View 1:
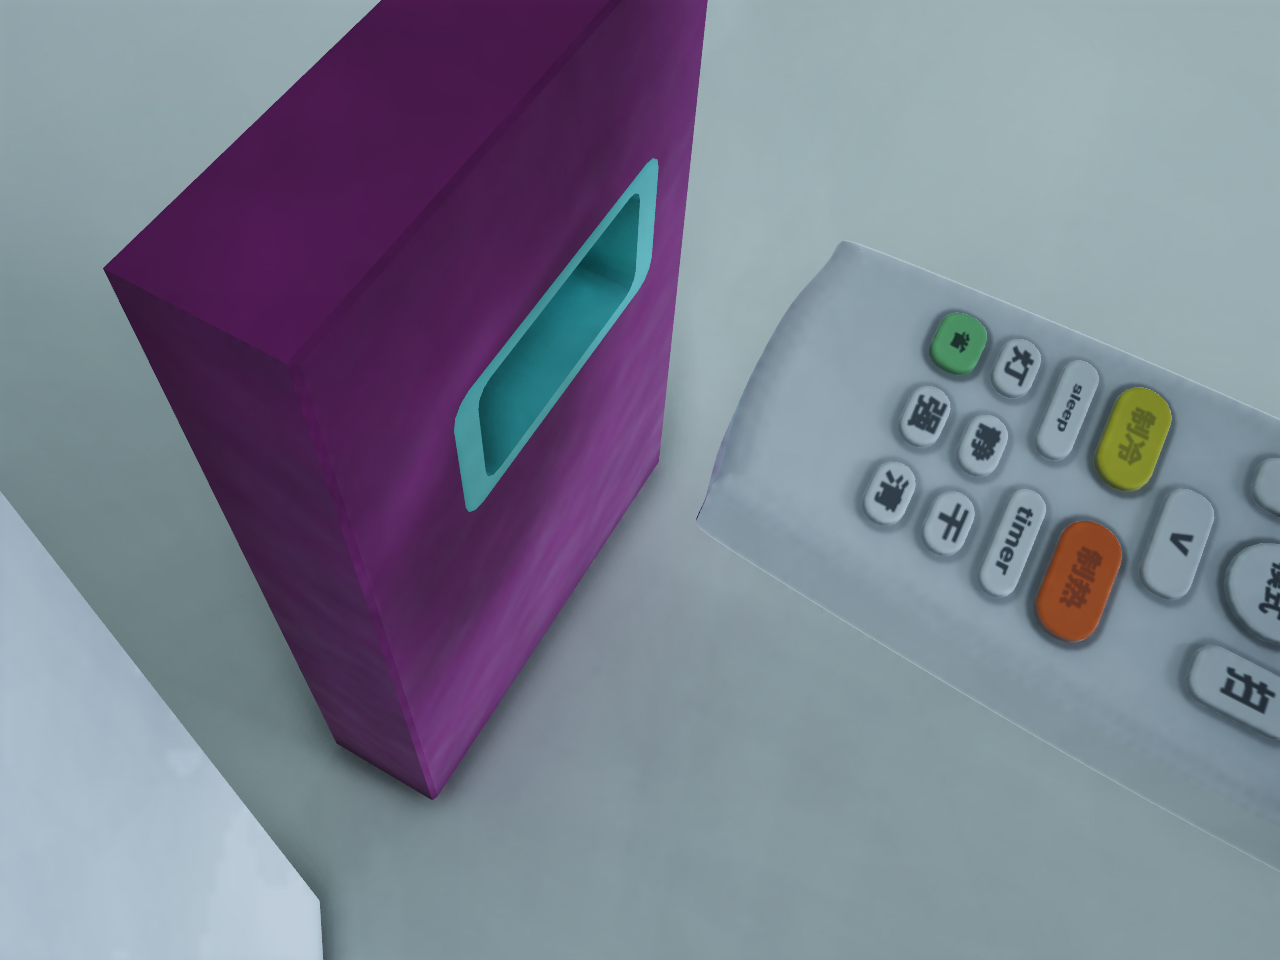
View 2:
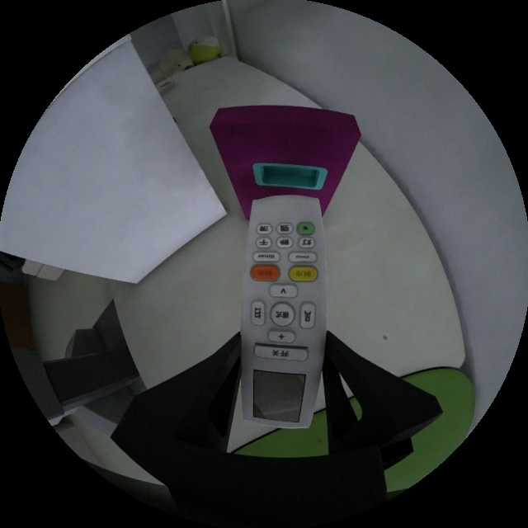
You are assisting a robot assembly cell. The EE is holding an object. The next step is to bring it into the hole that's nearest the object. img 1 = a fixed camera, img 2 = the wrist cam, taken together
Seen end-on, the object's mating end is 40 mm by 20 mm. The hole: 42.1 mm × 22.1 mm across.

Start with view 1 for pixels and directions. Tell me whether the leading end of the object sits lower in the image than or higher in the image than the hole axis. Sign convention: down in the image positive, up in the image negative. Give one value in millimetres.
-6.0
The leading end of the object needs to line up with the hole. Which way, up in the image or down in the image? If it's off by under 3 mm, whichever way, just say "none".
down
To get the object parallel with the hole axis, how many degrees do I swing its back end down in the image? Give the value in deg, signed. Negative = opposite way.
-1.2
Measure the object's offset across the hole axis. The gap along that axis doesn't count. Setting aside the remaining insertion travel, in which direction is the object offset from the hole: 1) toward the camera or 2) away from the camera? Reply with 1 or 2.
1
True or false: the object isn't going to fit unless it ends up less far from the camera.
False
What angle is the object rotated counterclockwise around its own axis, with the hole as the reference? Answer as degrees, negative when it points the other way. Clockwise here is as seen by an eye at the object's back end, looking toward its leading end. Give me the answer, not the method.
+7.5
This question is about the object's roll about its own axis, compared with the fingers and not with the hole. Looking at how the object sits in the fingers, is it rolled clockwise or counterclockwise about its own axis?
counterclockwise
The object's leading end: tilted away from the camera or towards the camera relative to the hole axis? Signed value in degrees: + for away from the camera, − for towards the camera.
-8.5
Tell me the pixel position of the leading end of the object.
(752, 374)
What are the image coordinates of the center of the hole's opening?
(564, 334)
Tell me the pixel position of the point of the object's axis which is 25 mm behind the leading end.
(930, 464)
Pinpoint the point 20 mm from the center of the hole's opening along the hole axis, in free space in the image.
(689, 394)
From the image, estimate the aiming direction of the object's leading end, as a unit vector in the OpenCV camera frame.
[-0.89, -0.46, 0.07]
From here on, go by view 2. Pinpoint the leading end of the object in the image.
(286, 200)
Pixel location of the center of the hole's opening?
(289, 176)
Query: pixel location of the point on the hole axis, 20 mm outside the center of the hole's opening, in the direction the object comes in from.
(288, 199)
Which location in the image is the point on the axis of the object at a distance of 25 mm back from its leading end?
(286, 240)
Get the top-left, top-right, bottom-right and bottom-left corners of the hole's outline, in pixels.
(259, 165), (320, 170), (315, 187), (262, 183)
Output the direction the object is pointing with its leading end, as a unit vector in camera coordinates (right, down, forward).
[0.03, -1.00, 0.06]
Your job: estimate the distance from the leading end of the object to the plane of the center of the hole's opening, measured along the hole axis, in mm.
28.8
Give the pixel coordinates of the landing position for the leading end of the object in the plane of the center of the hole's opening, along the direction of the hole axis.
(288, 165)
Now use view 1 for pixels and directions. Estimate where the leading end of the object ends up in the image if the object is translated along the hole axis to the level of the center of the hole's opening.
(558, 282)
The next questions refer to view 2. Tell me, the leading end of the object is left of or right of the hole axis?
left
